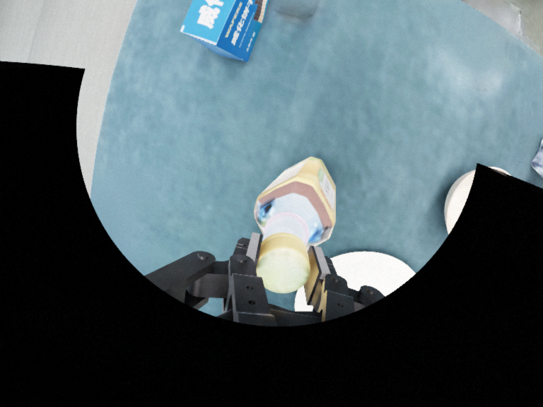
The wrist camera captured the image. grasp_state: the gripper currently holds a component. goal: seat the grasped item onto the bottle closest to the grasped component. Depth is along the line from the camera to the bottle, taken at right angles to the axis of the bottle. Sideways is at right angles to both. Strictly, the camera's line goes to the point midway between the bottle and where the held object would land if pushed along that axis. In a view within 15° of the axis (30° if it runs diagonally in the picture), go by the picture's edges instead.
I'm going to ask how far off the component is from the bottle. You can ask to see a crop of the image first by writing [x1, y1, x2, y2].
[210, 200, 310, 300]
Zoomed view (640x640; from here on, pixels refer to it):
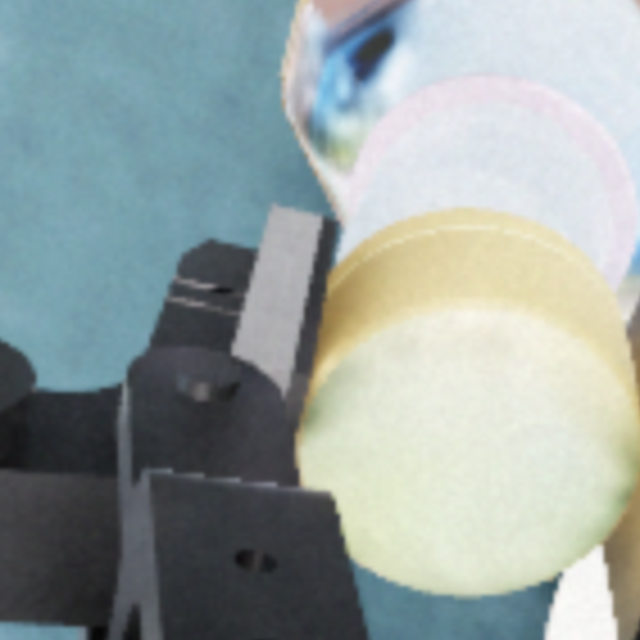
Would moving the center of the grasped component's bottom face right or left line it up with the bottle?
Left
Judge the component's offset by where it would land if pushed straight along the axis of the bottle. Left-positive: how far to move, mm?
3.5 mm
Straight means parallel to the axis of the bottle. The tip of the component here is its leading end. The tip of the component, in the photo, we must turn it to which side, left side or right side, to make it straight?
right
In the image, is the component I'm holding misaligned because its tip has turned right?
No
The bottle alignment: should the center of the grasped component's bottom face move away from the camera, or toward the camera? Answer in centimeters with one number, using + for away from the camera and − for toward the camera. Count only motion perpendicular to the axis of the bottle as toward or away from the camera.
-0.03
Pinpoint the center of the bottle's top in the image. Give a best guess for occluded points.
(459, 285)
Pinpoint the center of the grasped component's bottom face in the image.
(465, 352)
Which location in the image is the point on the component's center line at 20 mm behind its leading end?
(469, 453)
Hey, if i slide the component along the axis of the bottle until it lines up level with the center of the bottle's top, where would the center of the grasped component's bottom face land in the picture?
(488, 301)
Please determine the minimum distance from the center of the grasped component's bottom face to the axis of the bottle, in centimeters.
0.35 cm
